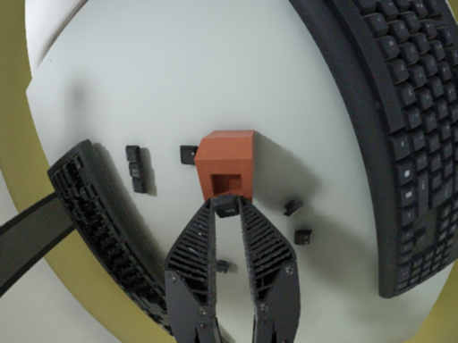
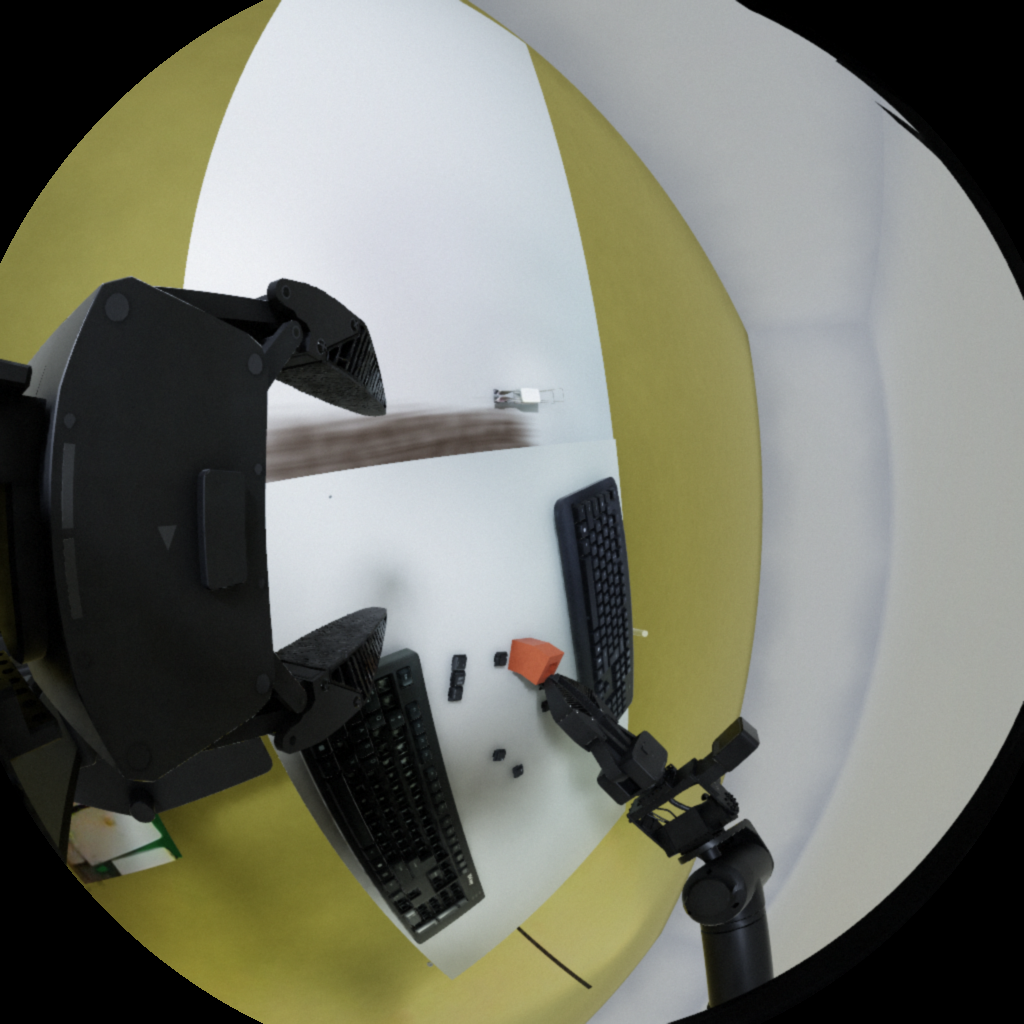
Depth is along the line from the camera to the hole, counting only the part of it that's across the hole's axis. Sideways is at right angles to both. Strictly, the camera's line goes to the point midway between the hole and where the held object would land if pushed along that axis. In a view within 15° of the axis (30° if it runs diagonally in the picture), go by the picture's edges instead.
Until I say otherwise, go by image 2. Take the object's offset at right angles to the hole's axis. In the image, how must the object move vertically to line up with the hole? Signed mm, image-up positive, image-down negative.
+10 mm
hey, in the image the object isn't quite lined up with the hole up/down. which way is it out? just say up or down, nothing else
down
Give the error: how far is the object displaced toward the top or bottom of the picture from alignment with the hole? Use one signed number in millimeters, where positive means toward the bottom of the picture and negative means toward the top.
+10 mm
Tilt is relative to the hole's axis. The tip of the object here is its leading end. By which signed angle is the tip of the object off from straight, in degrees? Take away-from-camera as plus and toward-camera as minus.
-8°
